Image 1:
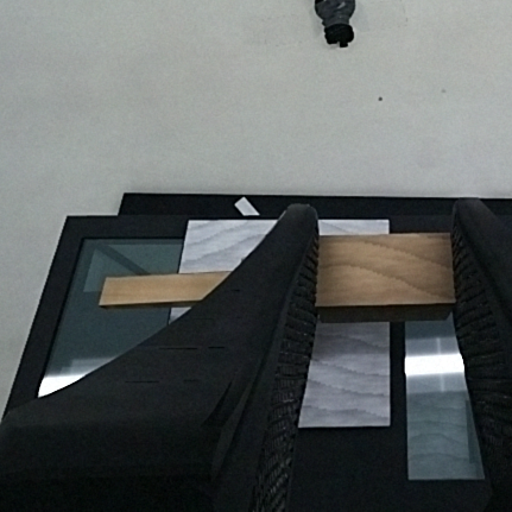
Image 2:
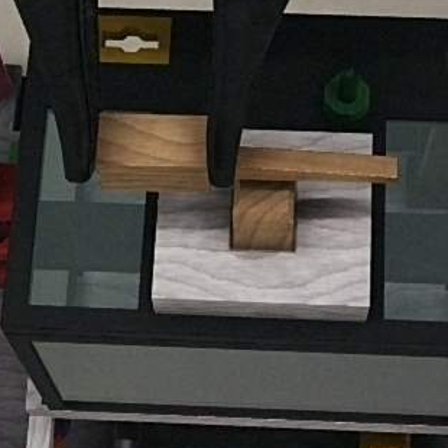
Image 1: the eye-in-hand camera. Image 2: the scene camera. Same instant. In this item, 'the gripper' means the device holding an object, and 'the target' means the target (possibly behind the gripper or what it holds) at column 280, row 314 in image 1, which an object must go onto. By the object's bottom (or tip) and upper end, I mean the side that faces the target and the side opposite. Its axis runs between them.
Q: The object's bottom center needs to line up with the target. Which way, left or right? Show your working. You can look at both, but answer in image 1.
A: Bottom at [278, 291], target at [280, 314]
Gap along the axis ≈ 31.6 mm
Pushed straight on, it lands at [294, 314]
Its miss has a component of 13.8 px right
Scale that way ≈ 3.66 px/mm
Offset = 13.8 / 3.66 = 3.8 mm
=> left

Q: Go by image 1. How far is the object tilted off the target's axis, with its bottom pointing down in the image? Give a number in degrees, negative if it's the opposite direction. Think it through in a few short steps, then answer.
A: Bottom at [278, 291]
10 mm back along its center line: [271, 280]
If it were straight, that would be at [272, 281]
The difference has a component of 1.4 px up in the image
At about 5.01 px/mm, that's 1.4 / 5.01 = 0.3 mm
Its upper end leans asin(0.3 / 10) = 2° that way, so its bottom points down in the image
=> 2

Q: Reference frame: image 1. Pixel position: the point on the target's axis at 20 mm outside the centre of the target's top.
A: [269, 300]

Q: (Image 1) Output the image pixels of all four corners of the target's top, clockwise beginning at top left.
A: [187, 218], [390, 218], [391, 428], [145, 431]

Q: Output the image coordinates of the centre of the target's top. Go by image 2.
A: [264, 213]

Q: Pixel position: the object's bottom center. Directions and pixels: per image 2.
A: [249, 169]

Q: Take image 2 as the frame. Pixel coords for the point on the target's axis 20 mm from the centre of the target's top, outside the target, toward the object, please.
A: [264, 186]

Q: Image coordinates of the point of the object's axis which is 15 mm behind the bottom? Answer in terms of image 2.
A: [249, 147]

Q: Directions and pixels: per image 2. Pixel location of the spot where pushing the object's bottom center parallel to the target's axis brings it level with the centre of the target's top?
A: [250, 213]

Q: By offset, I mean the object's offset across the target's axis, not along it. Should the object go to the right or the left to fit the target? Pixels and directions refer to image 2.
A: It should go to the right.

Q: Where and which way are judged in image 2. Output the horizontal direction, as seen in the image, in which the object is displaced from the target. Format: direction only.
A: left
